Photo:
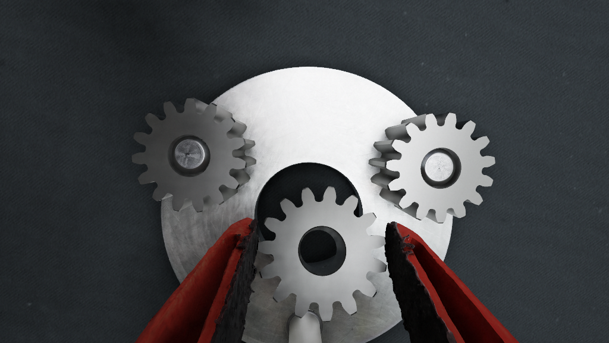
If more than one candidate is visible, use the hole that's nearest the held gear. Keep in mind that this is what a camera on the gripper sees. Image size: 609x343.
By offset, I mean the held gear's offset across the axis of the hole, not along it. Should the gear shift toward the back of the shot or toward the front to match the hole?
Toward the front
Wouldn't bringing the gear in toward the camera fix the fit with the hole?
Yes
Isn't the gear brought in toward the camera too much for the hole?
No
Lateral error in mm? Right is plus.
1.3 mm
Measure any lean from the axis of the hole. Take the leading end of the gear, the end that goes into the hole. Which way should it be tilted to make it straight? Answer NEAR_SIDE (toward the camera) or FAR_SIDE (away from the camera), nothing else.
NEAR_SIDE
